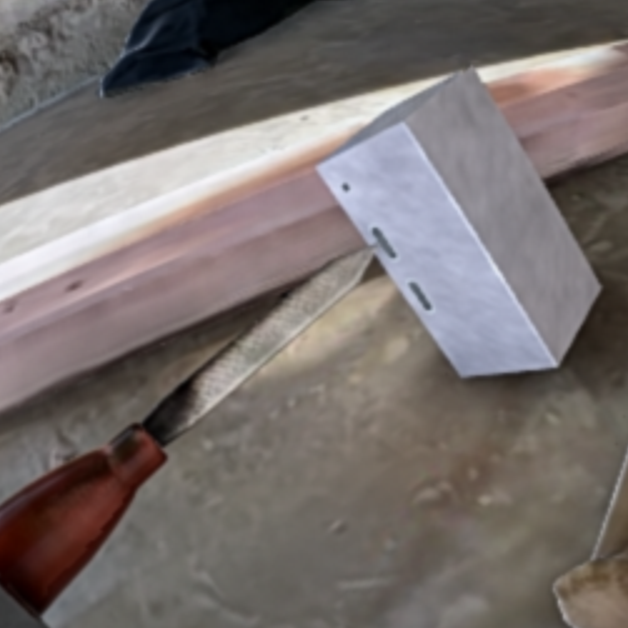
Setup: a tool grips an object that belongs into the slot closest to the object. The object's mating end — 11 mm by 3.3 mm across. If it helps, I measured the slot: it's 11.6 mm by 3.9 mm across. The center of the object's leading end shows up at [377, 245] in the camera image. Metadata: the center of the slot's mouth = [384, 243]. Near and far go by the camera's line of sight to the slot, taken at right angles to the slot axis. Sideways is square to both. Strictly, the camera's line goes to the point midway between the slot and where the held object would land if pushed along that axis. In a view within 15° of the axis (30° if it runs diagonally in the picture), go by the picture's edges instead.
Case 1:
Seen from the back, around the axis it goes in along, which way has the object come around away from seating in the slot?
Counterclockwise
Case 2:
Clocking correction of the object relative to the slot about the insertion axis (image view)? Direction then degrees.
CW 12 deg
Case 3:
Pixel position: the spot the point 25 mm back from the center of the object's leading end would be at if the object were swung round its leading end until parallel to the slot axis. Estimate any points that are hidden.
[329, 295]
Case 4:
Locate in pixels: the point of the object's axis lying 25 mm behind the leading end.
[317, 295]
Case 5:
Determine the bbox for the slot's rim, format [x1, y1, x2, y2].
[371, 227, 396, 258]
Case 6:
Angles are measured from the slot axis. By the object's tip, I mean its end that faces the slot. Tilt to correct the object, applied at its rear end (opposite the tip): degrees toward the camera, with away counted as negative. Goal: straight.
14°
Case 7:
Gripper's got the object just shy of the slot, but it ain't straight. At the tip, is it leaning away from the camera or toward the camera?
Toward
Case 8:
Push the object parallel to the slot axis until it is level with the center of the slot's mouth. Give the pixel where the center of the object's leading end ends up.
[380, 242]
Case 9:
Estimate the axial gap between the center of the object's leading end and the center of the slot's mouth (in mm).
1.7 mm
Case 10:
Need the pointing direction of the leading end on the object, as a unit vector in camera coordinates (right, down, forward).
[0.68, -0.61, 0.42]
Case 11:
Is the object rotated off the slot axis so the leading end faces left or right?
Right
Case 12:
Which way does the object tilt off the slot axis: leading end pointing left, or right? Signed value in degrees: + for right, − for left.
6
